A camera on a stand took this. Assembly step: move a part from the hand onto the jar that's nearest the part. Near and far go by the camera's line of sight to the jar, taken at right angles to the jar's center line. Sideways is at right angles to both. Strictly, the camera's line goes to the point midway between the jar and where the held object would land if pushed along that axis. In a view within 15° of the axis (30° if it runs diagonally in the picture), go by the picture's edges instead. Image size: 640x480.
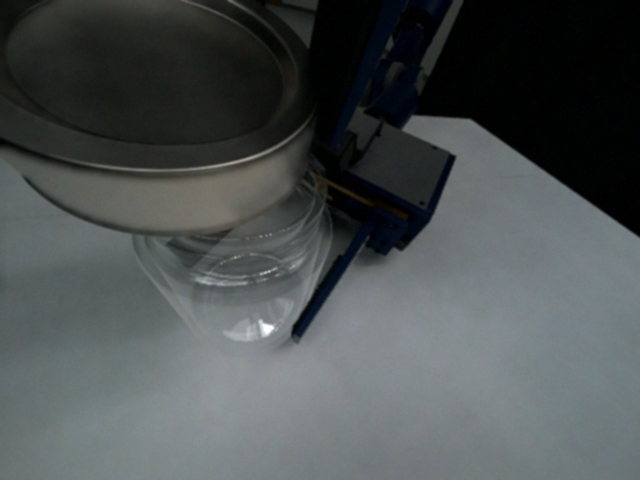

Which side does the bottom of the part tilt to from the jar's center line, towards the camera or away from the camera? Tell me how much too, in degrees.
14° away
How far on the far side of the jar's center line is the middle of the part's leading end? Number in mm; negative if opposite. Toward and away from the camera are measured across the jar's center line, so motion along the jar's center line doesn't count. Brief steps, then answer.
Bottom at [188, 123], jar at [239, 168]
Gap along the axis ≈ 10.2 mm
Pushed straight on, it lands at [195, 155]
Its miss has a component of 14.3 px away from the camera
Scale that way ≈ 1.82 px/mm
Offset = 14.3 / 1.82 = 7.9 mm
Answer: +7.9
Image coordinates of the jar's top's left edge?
[124, 172]
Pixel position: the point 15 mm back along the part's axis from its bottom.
[172, 68]
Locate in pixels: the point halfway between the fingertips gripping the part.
[184, 111]
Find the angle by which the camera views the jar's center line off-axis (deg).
55
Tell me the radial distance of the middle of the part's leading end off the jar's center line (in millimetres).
14.7
